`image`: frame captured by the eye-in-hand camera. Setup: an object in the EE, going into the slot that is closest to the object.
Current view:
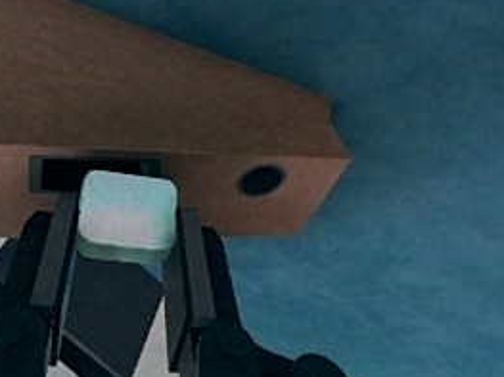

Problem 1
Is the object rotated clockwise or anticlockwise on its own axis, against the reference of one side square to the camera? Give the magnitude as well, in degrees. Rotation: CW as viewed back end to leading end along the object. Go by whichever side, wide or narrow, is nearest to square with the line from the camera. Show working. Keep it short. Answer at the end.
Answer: Across its leading end, its midline runs from (85, 178) to (171, 189)
Square to the camera, that would run from (85, 180) to (172, 187)
So it's rolled about 6° clockwise
So: Clockwise, 6 degrees
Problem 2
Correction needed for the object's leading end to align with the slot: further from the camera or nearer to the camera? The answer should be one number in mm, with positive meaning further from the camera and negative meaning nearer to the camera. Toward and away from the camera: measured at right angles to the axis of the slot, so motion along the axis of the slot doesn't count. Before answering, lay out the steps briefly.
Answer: Leading end at (129, 184), slot at (95, 176)
Gap along the axis ≈ 3.5 mm
Pushed straight in, it lands at (128, 174)
Its miss has a component of 1.1 px further from the camera
Scale that way ≈ 2.18 px/mm
Offset = 1.1 / 2.18 = 0.5 mm
So: -0.5
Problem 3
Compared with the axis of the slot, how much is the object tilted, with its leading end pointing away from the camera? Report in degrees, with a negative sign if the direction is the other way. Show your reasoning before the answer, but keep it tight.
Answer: If it were straight, the object would be seen about 51° from end-on
It's seen about 56° from end-on
Its back end leans 56 - 51 = 5° further from the camera, so its leading end points nearer to the camera
So: -5
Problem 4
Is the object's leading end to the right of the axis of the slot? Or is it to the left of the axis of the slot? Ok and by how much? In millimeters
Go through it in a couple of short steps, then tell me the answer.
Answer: Leading end at (129, 184), slot at (95, 176)
Gap along the axis ≈ 3.5 mm
Pushed straight in, it lands at (128, 174)
Its miss has a component of 33.2 px to the right
Scale that way ≈ 3.38 px/mm
Offset = 33.2 / 3.38 = 9.8 mm
So: Right, 9.8 mm
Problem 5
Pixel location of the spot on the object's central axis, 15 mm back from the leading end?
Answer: (125, 230)
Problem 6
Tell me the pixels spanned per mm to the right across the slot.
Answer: 3.4
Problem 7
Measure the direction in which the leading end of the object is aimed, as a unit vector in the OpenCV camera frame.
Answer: [0.01, -0.73, 0.68]
